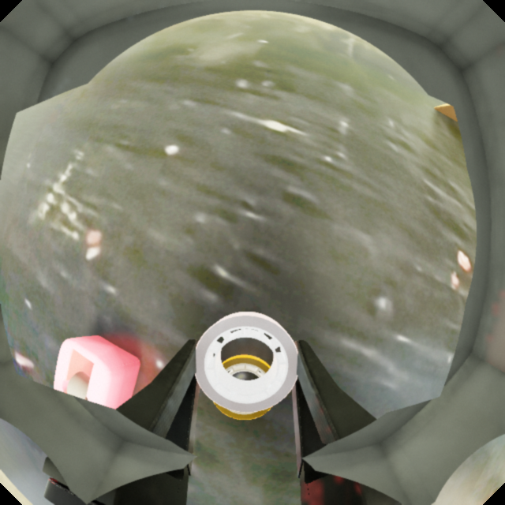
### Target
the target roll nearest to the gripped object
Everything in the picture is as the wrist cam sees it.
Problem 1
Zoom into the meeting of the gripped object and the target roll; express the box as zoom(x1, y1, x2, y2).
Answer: zoom(100, 200, 340, 440)
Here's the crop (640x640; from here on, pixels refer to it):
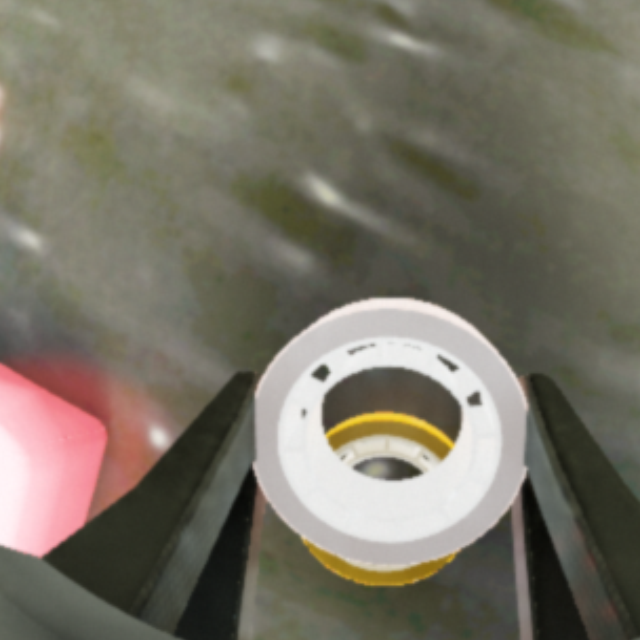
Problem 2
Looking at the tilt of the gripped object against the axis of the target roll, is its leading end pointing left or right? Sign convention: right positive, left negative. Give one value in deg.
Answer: 0.0
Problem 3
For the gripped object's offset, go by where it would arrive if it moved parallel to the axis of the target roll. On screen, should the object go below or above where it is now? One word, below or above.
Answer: below
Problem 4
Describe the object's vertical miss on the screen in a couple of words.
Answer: Too far up
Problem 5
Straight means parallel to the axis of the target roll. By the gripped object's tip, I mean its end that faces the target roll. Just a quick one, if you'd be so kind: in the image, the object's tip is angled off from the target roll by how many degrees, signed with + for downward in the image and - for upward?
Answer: -8.2°
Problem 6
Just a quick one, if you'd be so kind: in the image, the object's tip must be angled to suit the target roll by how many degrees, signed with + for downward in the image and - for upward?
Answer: +8.2°
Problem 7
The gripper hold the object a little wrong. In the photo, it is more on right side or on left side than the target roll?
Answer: Right side
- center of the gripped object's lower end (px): [391, 416]
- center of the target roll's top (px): [383, 505]
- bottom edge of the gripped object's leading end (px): [392, 524]
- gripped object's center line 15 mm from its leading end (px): [389, 440]
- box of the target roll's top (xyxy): [292, 418, 475, 586]
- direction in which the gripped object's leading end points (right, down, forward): [0.00, 0.18, 0.98]
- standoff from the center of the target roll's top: 32.0 mm
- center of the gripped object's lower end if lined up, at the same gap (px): [377, 548]
